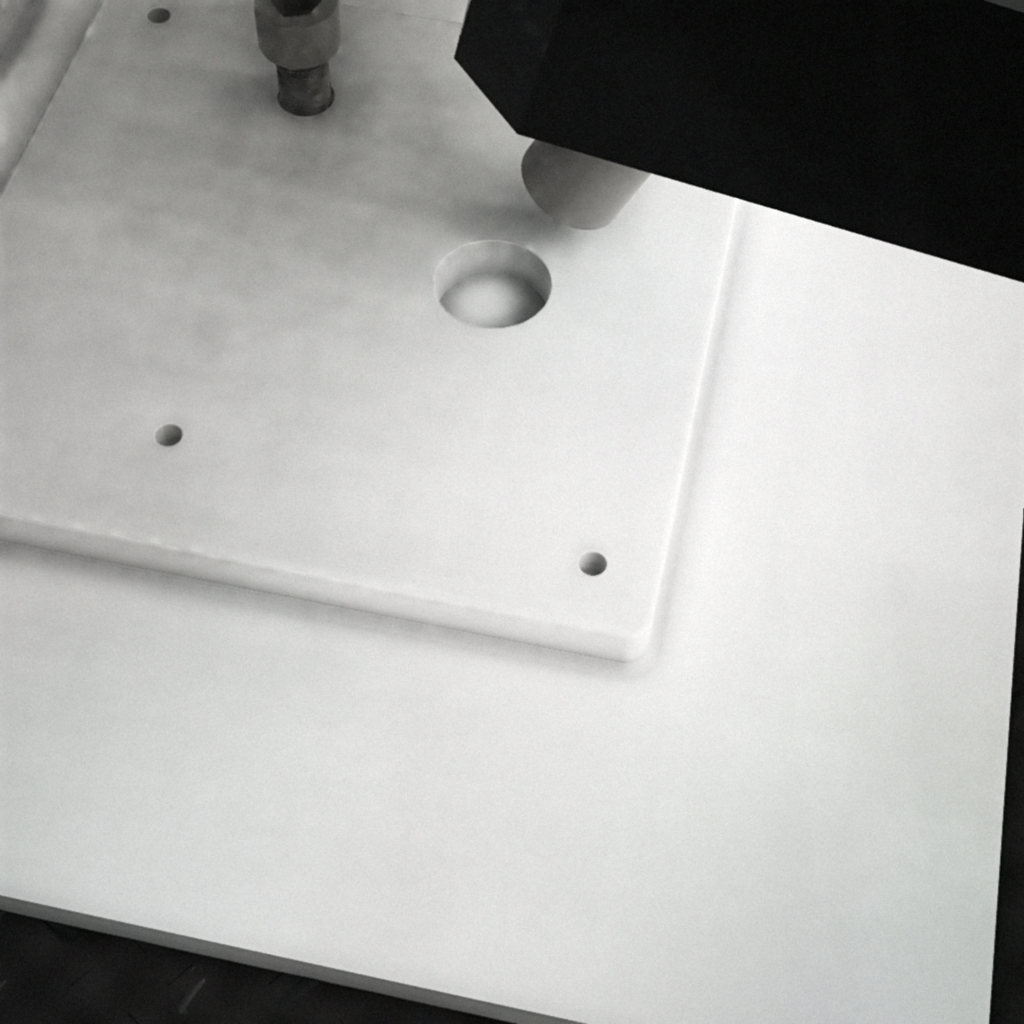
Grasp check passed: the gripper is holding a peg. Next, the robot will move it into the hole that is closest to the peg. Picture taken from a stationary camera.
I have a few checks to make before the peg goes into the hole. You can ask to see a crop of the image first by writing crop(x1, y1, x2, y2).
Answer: crop(330, 0, 820, 490)
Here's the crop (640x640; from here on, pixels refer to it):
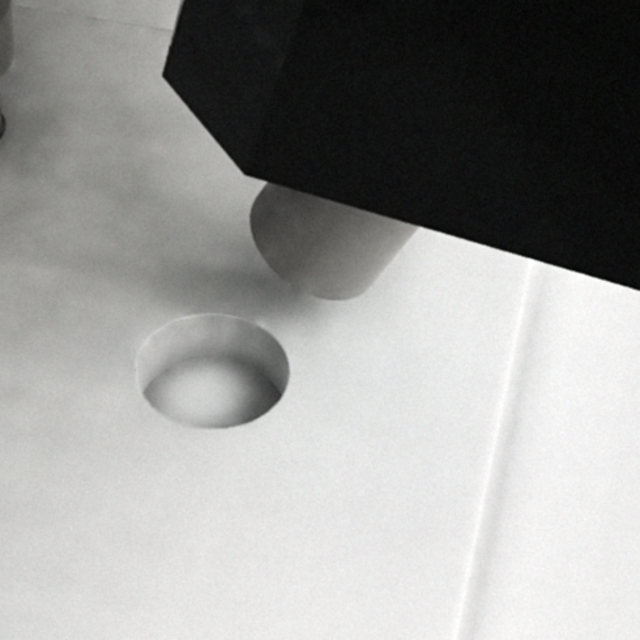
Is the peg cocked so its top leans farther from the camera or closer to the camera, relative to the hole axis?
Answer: closer
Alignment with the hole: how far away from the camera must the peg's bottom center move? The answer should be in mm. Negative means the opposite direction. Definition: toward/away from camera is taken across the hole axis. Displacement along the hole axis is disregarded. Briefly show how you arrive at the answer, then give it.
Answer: Bottom at [312, 243], hole at [212, 369]
Gap along the axis ≈ 10.9 mm
Pushed straight in, it lands at [308, 311]
Its miss has a component of 61.4 px farther from the camera
Scale that way ≈ 6.5 px/mm
Offset = 61.4 / 6.5 = 9.4 mm
So: -9.4
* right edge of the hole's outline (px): [289, 372]
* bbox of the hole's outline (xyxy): [135, 313, 288, 427]
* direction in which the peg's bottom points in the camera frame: [-0.43, 0.45, 0.78]
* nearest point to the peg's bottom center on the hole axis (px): [213, 301]
